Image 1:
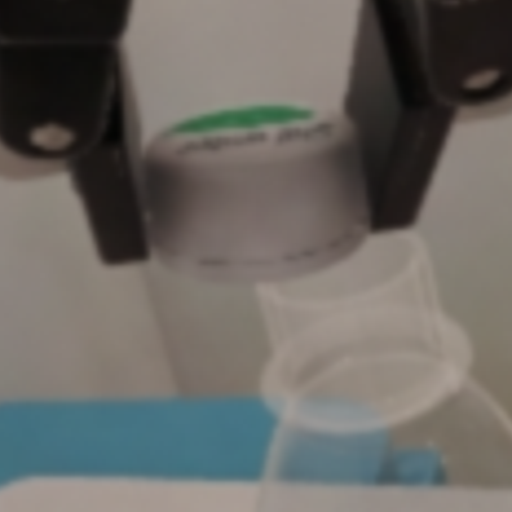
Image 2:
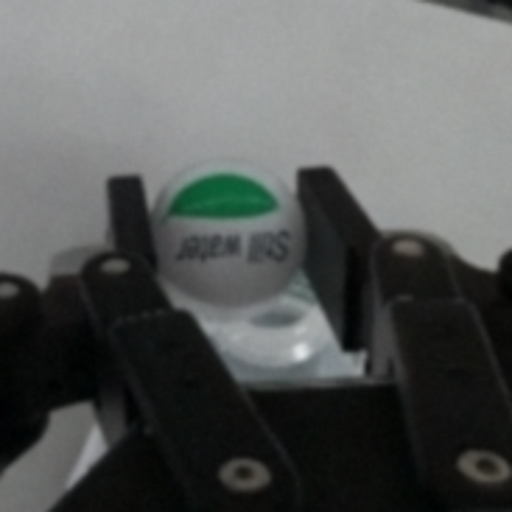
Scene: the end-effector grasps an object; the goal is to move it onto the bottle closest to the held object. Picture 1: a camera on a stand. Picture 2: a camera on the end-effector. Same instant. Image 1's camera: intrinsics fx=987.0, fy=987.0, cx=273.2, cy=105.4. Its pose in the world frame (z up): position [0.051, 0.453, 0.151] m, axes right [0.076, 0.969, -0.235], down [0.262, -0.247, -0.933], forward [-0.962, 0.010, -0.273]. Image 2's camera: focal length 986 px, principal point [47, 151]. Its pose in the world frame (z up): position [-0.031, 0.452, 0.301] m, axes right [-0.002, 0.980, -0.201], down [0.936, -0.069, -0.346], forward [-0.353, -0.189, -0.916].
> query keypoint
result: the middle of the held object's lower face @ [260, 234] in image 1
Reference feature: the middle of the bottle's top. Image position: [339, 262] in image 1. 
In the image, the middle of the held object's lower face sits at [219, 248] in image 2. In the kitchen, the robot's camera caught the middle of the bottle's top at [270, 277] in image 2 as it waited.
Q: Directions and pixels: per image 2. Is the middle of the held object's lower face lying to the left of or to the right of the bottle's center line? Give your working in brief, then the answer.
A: Bottom at [219, 248], bottle at [270, 277]
Gap along the axis ≈ 4.9 mm
Pushed straight on, it lands at [220, 254]
Its miss has a component of 48.6 px to the left
Scale that way ≈ 4.71 px/mm
Offset = 48.6 / 4.71 = 10.3 mm
=> left
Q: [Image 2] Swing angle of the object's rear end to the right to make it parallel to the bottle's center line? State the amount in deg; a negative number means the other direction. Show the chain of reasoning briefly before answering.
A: Bottom at [219, 248]
10 mm back along its center line: [224, 236]
If it were straight, that would be at [217, 235]
The difference has a component of 7.4 px to the right
At about 4.97 px/mm, that's 7.4 / 4.97 = 1.5 mm
Its rear end leans asin(1.5 / 10) = 9° that way, so its bottom points to the left
=> -9
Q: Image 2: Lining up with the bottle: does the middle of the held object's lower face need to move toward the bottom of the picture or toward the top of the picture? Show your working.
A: Bottom at [219, 248], bottle at [270, 277]
Gap along the axis ≈ 4.9 mm
Pushed straight on, it lands at [220, 254]
Its miss has a component of 26.2 px toward the top of the picture
Scale that way ≈ 4.53 px/mm
Offset = 26.2 / 4.53 = 5.8 mm
=> down
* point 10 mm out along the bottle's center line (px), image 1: [324, 200]
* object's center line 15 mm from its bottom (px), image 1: [251, 139]
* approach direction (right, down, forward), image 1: [0.24, 0.93, 0.27]
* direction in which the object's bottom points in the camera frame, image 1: [0.09, 0.95, 0.29]
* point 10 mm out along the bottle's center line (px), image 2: [271, 266]
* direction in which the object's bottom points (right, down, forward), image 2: [0.05, 0.33, 0.94]
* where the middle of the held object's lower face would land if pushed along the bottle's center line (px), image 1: [268, 263]
